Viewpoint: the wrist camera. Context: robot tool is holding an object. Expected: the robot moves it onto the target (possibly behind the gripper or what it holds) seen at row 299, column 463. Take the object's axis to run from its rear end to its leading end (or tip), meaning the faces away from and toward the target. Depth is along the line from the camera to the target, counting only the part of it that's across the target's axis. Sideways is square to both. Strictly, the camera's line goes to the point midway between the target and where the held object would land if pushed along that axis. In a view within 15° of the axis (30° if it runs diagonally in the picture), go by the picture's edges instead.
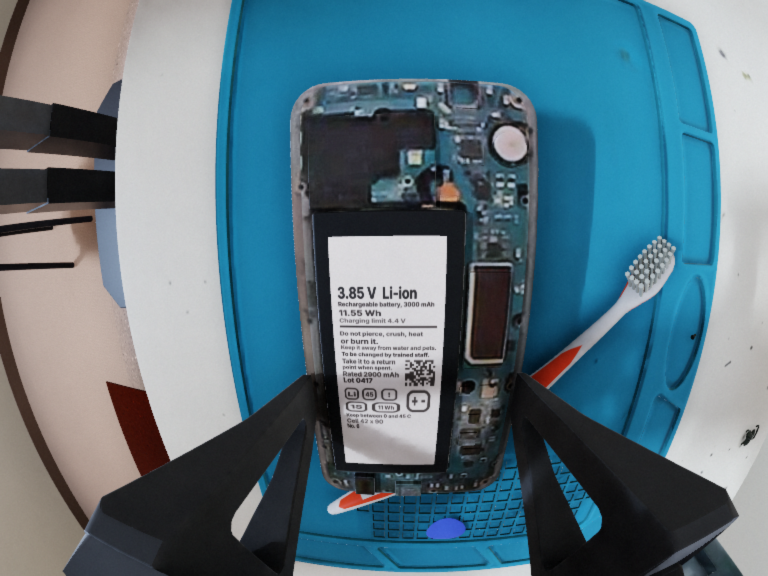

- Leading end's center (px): [415, 328]
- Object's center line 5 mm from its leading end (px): [416, 334]
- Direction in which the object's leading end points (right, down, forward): [0.06, -0.26, 0.96]
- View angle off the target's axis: 17°
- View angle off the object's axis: 22°
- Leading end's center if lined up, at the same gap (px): [476, 319]
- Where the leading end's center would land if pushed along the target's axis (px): [414, 306]
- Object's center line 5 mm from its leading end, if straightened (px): [416, 333]
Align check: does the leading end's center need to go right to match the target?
Yes
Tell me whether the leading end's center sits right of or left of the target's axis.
Left
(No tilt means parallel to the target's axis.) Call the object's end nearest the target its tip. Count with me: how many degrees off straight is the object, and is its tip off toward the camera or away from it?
3 degrees, toward the camera.
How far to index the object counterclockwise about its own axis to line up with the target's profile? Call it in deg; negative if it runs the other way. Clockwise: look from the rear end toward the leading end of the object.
-1
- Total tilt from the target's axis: 3°
